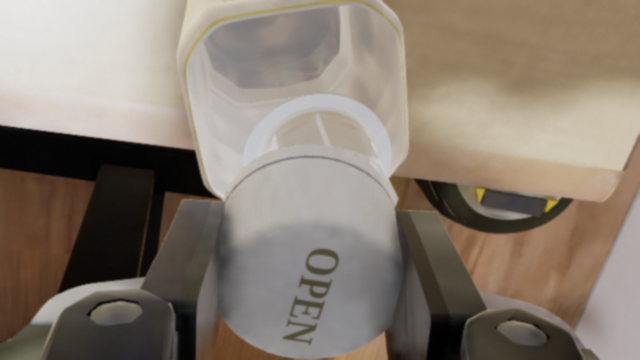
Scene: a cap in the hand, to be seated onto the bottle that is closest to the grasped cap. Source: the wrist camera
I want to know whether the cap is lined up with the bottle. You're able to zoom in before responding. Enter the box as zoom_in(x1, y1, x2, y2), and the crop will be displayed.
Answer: zoom_in(130, 0, 490, 360)
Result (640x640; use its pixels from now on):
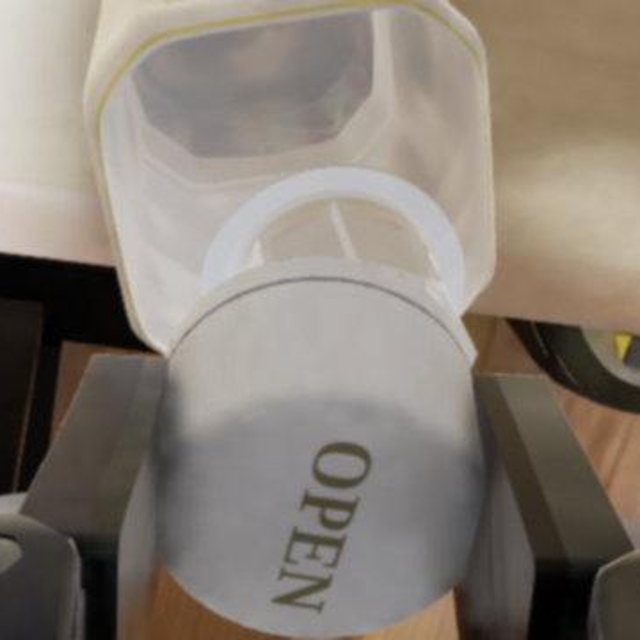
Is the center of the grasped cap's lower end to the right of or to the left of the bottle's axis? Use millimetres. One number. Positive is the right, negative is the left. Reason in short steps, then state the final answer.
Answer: Leading end at (317, 386), bottle at (360, 367)
Gap along the axis ≈ 7.7 mm
Pushed straight on, it lands at (308, 350)
Its miss has a component of 45.3 px to the left
Scale that way ≈ 9.25 px/mm
Offset = 45.3 / 9.25 = 4.9 mm
=> -4.9
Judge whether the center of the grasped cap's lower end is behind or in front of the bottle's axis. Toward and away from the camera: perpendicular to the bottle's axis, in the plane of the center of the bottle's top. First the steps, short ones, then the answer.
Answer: Leading end at (317, 386), bottle at (360, 367)
Gap along the axis ≈ 7.7 mm
Pushed straight on, it lands at (308, 350)
Its miss has a component of 30.8 px toward the viewer
Scale that way ≈ 8.03 px/mm
Offset = 30.8 / 8.03 = 3.8 mm
=> In front
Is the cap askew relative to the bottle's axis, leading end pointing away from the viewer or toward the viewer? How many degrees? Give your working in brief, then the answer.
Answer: Leading end at (317, 386)
20 mm back along its center line: (318, 523)
If it were straight, that would be at (346, 502)
The difference has a component of 14.3 px away from the viewer
At about 9.35 px/mm, that's 14.3 / 9.35 = 1.5 mm
Its rear end leans asin(1.5 / 20) = 4° that way, so its leading end points toward the viewer
=> Toward, 4°
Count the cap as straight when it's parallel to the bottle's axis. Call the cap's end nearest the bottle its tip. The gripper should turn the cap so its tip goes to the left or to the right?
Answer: So the tip goes to the left.
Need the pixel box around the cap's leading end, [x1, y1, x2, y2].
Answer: [163, 254, 470, 500]
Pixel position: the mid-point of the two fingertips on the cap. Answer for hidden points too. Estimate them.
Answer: (315, 456)
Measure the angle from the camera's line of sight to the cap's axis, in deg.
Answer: 36°
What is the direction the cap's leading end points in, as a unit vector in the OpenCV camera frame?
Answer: [-0.02, -0.55, 0.84]
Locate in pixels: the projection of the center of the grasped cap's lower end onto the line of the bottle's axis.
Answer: (372, 403)
